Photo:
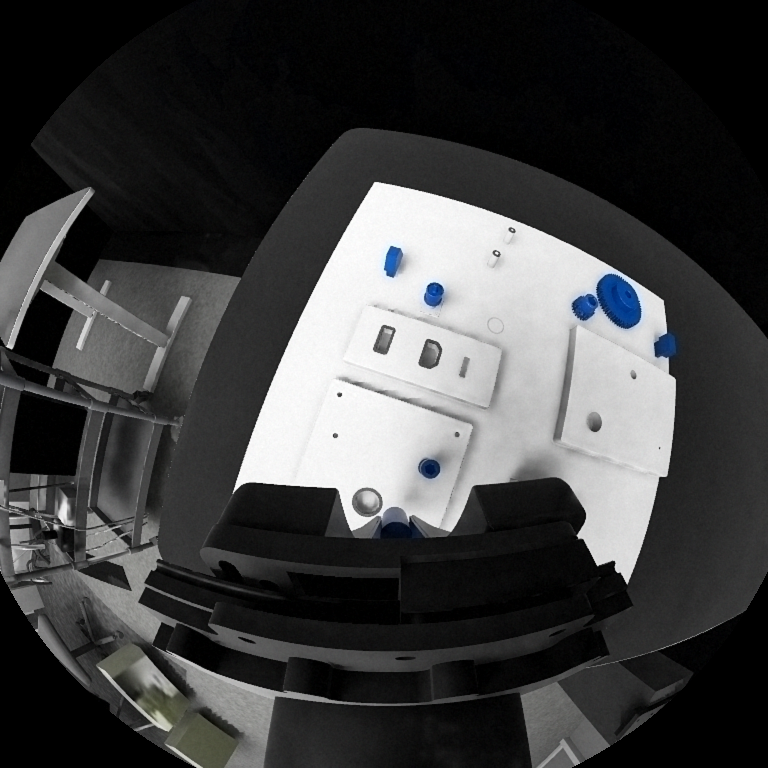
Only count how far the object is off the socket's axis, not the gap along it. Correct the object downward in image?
No
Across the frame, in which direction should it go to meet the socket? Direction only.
left
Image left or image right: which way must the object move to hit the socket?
Image left
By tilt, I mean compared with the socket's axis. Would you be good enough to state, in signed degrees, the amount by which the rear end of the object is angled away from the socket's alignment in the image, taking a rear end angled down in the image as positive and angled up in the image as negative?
-2°
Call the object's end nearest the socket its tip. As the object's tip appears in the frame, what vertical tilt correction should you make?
Tip tilted up
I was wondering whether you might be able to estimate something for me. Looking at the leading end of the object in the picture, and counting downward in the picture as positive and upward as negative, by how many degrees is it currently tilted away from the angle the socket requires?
+2°
